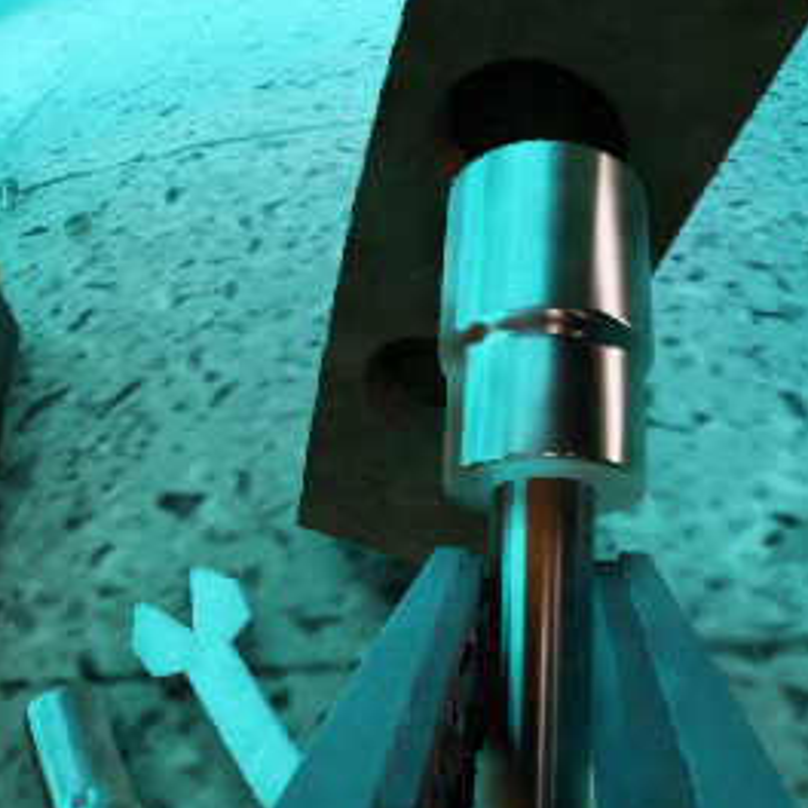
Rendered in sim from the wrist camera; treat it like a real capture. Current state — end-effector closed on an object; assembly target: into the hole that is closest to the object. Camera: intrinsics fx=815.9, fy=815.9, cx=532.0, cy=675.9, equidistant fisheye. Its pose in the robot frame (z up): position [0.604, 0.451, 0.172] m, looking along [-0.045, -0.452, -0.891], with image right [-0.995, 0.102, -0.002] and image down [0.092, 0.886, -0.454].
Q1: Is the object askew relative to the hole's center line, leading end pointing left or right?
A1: Left
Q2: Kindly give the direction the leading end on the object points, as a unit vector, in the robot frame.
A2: [-0.11, -0.92, 0.37]
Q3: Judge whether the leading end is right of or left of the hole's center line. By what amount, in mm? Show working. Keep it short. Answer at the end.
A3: Leading end at (547, 201), hole at (527, 148)
Gap along the axis ≈ 9.8 mm
Pushed straight in, it lands at (559, 169)
Its miss has a component of 37.9 px right
Scale that way ≈ 7.09 px/mm
Offset = 37.9 / 7.09 = 5.3 mm
Answer: Right, 5.3 mm
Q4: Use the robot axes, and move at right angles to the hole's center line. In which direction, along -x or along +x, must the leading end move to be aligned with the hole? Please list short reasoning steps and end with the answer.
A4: Move right ≈ -5.3 mm, along [-0.91, 0.27, -0.32]
Move farther from the camera ≈ -1.5 mm, along [0.30, -0.09, -0.95]
x: -5.3 × -0.91 + -1.5 × 0.3 = 4.4 mm
Answer: +x
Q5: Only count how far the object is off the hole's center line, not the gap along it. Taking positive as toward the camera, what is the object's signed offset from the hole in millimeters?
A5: -1.5 mm
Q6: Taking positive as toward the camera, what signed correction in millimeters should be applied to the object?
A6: +1.5 mm
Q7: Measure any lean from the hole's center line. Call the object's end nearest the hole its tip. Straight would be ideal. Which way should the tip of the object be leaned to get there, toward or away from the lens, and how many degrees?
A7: Away from the lens, 18°
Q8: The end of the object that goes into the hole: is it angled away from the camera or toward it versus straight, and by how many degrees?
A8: Toward the camera, 18°
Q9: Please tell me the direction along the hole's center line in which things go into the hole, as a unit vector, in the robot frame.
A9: [-0.28, -0.96, 0.00]
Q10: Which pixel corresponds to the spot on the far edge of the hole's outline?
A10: (498, 222)
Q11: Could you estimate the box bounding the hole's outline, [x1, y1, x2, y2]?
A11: [429, 58, 629, 229]
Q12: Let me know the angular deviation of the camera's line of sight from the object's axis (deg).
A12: 51°
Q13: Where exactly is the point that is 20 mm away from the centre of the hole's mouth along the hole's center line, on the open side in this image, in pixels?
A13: (496, 215)
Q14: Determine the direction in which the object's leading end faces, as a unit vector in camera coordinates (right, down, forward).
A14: [0.01, -1.00, 0.09]
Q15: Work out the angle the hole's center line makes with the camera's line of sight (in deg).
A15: 28°
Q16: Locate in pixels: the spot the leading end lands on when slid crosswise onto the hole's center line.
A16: (513, 178)
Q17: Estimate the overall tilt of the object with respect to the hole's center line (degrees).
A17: 24°
